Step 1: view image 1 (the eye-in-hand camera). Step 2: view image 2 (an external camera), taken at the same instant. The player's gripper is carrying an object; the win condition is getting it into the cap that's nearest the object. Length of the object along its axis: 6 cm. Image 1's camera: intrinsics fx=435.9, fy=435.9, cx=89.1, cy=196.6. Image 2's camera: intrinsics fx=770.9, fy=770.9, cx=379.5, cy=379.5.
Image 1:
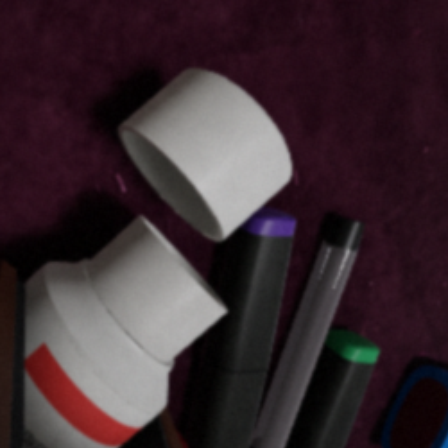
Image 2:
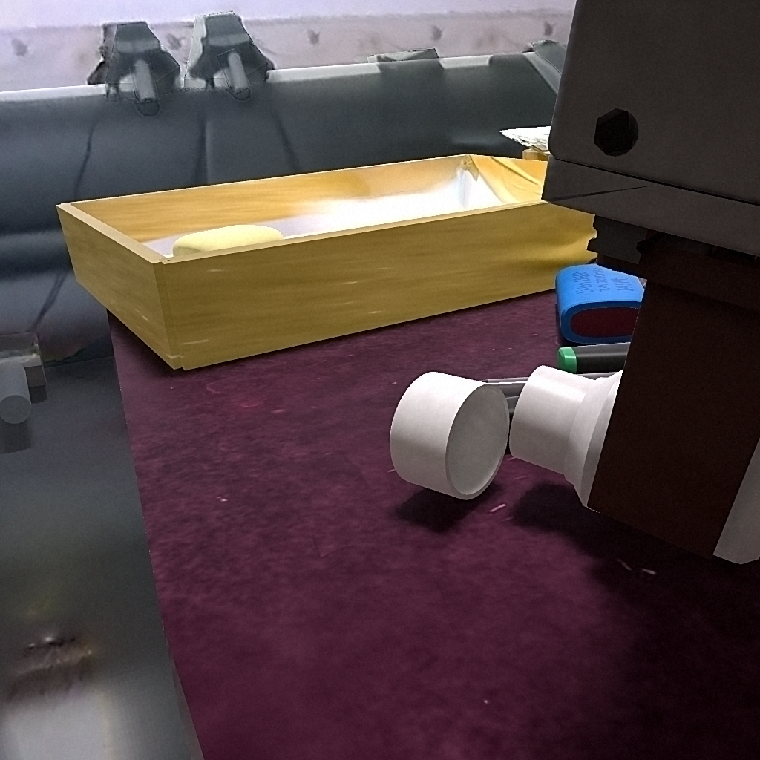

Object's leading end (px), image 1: (182,261)
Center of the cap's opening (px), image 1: (167,184)
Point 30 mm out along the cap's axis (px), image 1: (54,283)
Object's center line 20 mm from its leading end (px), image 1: (109,326)
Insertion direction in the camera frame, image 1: [0.76, -0.65, 0.06]
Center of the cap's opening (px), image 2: (479,442)
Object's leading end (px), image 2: (530,411)
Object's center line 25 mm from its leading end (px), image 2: (625,442)
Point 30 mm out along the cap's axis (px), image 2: (589,472)
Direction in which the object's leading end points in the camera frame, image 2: [-0.83, -0.28, 0.48]
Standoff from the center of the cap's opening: 7.9 mm
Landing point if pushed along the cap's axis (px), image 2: (503,405)
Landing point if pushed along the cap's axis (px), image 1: (212,234)
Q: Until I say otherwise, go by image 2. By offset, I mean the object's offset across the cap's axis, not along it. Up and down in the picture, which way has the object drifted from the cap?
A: Up
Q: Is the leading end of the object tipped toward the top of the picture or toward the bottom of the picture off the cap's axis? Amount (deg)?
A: Up, 4 deg
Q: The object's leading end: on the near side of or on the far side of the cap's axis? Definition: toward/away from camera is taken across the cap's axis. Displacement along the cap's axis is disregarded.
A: Far side
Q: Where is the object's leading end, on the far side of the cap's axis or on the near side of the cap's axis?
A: Far side
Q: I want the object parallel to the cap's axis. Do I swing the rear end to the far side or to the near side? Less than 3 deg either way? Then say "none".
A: Near side
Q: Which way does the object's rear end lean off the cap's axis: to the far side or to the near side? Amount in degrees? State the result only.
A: Far side, 9 deg
